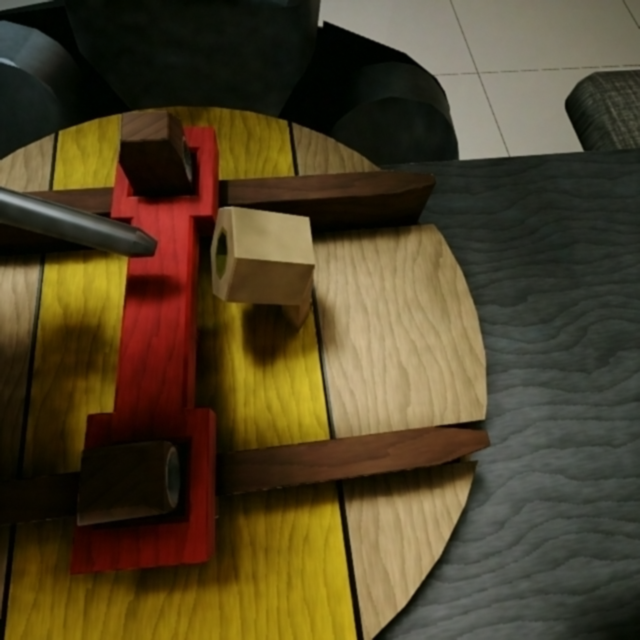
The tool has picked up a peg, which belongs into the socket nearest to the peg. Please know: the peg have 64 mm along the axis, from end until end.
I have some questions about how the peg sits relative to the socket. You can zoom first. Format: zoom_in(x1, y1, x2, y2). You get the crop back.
zoom_in(0, 60, 330, 390)
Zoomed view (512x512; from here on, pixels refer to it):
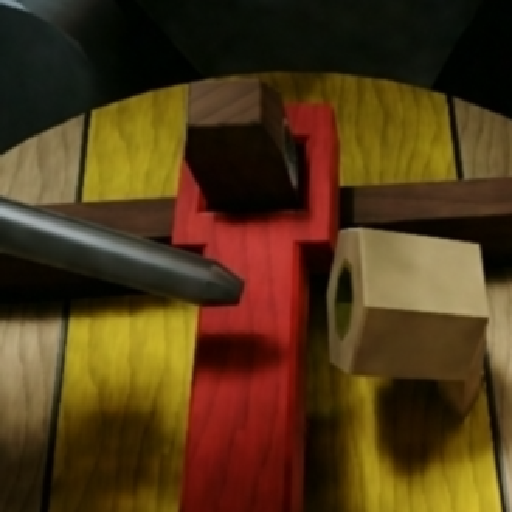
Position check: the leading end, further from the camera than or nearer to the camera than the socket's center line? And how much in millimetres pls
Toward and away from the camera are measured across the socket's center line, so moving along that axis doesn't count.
Nearer, 3 mm
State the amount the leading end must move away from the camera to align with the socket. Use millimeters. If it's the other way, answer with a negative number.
3
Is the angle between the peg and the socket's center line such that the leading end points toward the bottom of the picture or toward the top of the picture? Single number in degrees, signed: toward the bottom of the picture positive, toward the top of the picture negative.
11
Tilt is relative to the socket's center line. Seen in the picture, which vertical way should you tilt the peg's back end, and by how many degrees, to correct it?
Down, 11°
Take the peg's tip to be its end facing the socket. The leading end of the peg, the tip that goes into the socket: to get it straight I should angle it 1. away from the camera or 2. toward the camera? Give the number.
1
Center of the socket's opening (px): (343, 299)
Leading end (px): (242, 293)
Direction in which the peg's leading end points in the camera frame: [0.90, 0.24, 0.36]
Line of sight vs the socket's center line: 77 degrees
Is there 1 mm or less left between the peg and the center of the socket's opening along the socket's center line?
No
